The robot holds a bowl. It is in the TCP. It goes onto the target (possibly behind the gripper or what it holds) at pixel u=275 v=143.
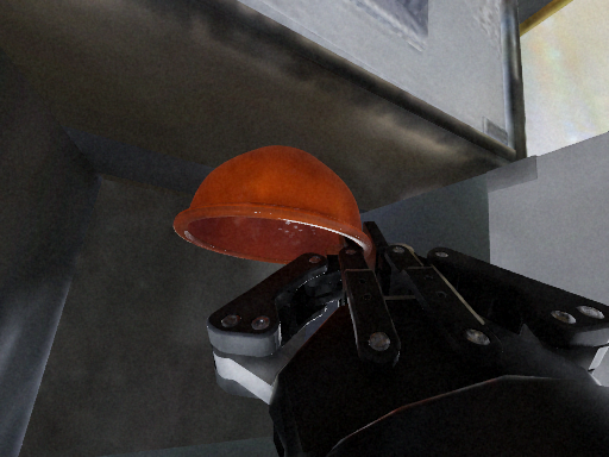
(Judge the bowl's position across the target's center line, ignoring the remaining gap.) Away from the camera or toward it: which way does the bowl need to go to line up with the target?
away

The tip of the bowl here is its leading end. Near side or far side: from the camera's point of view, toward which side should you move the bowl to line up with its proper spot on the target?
Far side

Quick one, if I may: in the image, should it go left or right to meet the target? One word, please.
left

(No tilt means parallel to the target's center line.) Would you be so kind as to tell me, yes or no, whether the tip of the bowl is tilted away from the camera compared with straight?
Yes

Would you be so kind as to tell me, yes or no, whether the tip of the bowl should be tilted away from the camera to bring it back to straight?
No

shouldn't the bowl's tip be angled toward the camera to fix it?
yes
